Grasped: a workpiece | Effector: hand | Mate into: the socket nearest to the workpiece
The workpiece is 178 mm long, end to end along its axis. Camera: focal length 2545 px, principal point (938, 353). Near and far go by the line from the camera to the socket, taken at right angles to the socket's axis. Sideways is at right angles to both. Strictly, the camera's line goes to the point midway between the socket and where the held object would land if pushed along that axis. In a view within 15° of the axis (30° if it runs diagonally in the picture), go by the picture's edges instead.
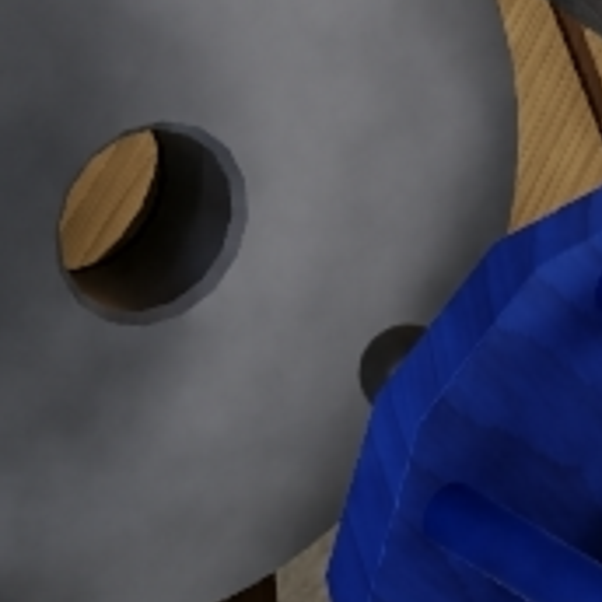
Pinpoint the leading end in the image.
(378, 355)
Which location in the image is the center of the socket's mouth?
(154, 224)
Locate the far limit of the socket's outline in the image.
(225, 264)
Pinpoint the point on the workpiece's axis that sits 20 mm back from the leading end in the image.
(540, 448)
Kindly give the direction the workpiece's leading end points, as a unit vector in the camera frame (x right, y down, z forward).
[-0.74, -0.35, 0.57]
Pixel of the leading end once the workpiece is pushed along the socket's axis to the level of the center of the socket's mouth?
(175, 239)
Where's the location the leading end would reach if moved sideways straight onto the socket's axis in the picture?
(357, 340)
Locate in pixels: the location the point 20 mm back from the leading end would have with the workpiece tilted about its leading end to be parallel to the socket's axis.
(532, 443)
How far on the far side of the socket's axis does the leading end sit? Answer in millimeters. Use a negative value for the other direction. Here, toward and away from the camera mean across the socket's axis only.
2.7
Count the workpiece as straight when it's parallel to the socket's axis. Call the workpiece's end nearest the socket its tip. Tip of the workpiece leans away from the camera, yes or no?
No
